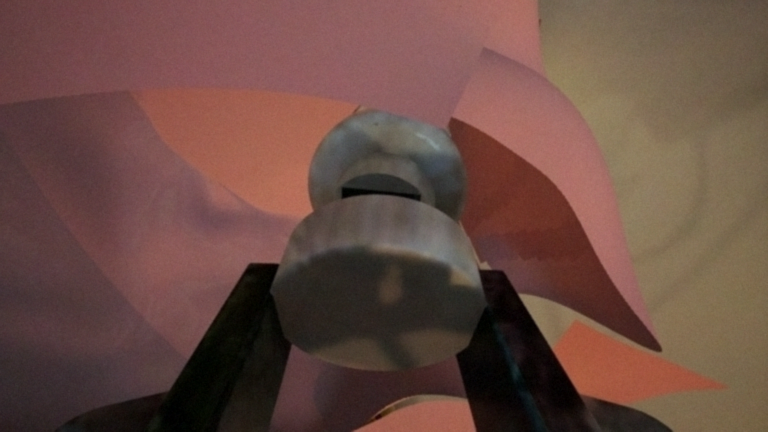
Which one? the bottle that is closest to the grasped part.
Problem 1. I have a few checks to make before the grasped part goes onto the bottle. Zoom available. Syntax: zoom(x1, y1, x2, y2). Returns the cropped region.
zoom(190, 72, 550, 432)
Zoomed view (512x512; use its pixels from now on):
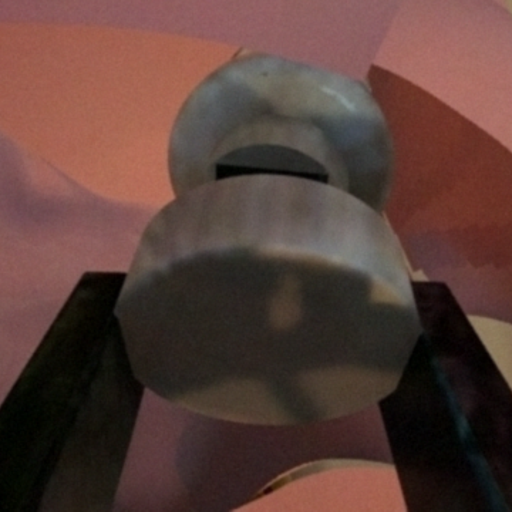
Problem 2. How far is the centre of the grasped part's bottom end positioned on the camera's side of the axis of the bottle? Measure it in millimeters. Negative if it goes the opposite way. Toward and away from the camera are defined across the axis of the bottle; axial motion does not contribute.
+2.4
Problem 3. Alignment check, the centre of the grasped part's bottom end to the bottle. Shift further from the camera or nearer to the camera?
Further
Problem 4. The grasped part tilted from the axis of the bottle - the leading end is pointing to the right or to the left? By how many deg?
5° left
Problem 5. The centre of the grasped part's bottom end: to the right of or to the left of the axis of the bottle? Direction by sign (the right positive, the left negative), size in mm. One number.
+2.0
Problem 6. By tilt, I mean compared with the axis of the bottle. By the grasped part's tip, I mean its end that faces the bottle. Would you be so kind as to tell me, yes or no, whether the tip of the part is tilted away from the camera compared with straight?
No
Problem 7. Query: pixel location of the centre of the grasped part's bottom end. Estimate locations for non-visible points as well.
(269, 281)
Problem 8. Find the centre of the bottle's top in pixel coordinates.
(268, 219)
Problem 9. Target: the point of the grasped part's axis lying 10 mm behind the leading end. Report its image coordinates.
(266, 340)
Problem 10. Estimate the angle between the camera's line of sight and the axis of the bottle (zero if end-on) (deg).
29
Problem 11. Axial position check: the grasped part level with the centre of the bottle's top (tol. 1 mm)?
No
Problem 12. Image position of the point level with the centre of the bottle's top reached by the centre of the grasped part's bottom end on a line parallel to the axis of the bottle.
(280, 210)
